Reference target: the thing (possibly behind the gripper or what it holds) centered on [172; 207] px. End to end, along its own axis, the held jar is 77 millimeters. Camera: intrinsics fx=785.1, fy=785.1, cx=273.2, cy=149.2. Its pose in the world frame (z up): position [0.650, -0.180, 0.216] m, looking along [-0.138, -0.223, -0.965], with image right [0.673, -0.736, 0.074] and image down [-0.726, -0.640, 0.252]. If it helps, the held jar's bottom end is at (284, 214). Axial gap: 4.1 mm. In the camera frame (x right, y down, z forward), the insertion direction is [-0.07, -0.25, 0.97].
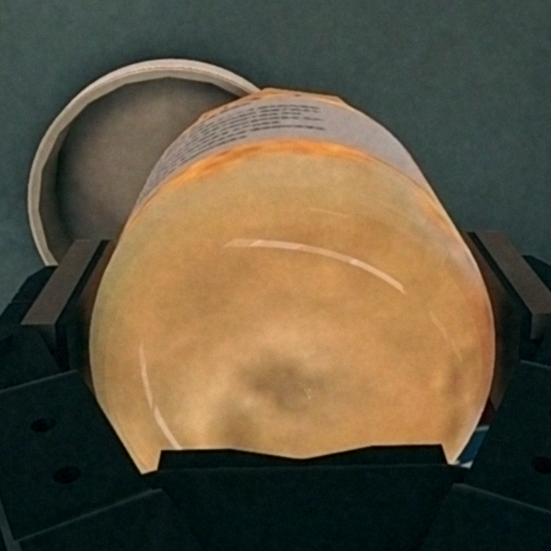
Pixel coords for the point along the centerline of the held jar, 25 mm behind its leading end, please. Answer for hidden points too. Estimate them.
(286, 256)

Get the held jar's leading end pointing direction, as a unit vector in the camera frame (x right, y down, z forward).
[-0.01, -0.27, 0.96]

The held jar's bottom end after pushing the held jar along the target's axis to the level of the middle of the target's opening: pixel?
(283, 209)

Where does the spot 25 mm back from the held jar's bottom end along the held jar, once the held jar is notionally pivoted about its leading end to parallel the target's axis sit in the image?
(294, 253)

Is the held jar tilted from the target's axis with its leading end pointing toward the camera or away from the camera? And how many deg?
Toward, 1.1 degrees

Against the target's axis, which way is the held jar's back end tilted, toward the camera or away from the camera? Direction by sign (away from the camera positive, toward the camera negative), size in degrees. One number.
1.1

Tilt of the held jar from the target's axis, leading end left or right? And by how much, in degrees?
Right, 3.9 degrees

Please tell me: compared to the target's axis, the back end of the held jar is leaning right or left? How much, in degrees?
Left, 3.9 degrees

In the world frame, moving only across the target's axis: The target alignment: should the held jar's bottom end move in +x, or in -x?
-x

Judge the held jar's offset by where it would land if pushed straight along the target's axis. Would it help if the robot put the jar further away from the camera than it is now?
No

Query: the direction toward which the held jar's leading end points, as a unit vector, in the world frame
[0.06, -0.04, -1.00]

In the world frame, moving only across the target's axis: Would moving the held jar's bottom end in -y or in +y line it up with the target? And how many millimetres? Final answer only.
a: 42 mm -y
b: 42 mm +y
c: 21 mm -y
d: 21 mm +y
d

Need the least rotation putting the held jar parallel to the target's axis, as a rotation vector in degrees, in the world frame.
[2, 4, 0]
